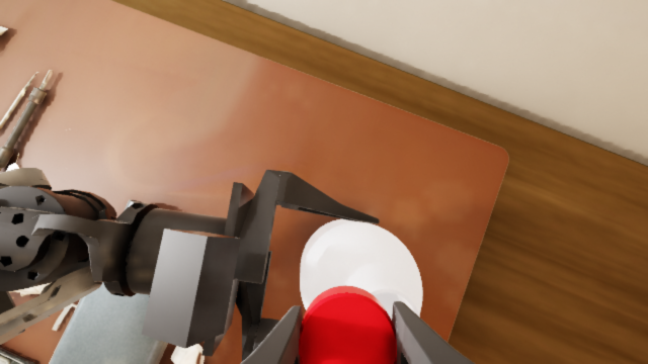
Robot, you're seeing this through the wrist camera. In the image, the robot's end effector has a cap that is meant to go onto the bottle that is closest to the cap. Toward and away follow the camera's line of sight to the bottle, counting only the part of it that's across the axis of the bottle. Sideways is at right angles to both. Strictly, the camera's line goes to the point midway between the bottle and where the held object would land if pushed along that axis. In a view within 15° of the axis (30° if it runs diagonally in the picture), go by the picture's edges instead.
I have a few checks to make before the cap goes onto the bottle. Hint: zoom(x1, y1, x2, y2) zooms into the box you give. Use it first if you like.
zoom(240, 114, 490, 364)
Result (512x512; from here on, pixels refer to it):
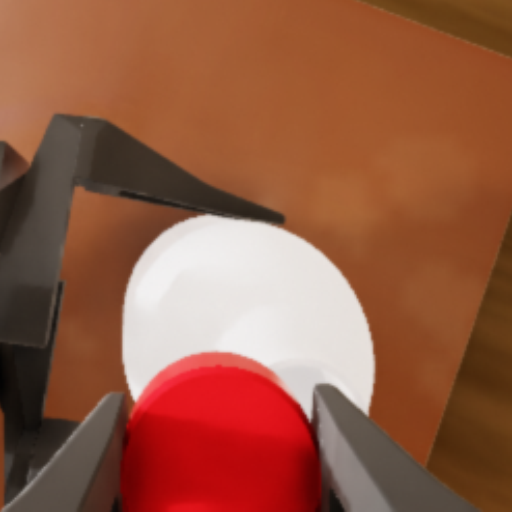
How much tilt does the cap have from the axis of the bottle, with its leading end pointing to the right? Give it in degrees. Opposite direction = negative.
+2
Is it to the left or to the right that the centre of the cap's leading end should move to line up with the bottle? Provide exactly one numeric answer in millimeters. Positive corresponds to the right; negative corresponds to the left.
+14
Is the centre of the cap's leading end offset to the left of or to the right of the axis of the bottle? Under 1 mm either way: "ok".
left
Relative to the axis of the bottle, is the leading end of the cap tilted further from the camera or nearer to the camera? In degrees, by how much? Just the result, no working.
further, 2 degrees
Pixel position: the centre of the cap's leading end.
(217, 446)
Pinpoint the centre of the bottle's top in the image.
(301, 429)
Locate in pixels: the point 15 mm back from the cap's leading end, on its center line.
(220, 475)
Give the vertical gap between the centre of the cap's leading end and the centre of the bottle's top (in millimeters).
6 mm
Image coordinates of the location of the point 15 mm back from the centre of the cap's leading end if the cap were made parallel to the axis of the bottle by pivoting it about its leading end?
(225, 478)
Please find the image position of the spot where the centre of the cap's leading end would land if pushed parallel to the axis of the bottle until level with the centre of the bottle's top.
(215, 436)
